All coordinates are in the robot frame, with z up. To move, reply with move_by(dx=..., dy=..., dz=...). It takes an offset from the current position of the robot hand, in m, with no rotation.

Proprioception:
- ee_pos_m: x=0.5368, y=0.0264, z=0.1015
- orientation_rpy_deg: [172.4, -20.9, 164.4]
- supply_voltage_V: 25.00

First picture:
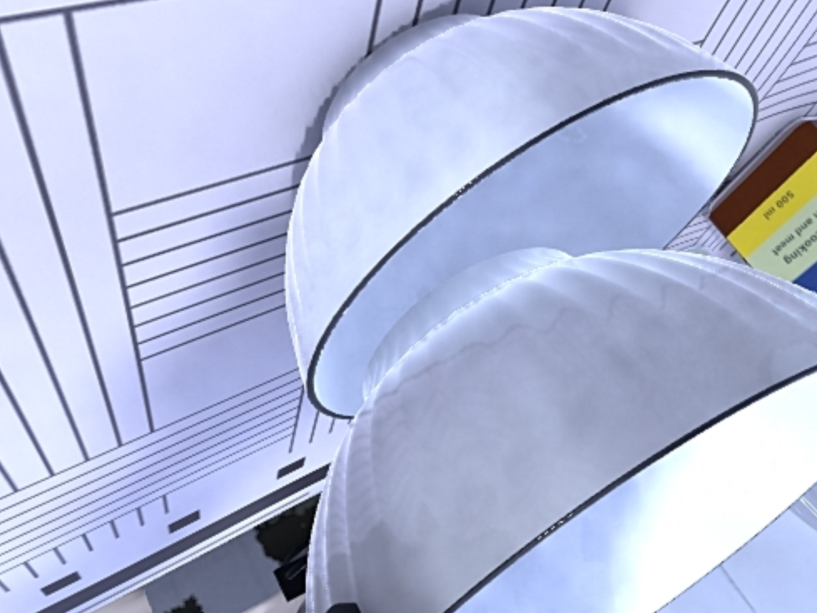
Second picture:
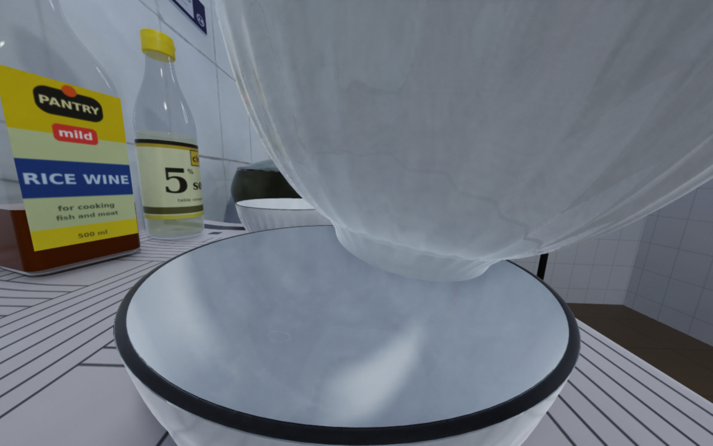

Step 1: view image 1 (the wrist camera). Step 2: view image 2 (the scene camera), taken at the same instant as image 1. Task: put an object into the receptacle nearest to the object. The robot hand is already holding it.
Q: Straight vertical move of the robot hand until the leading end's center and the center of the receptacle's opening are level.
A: move_by(dx=0.0000, dy=0.0000, dz=-0.0066)
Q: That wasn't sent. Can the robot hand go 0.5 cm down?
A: move_by(dx=0.0000, dy=0.0000, dz=-0.0050)
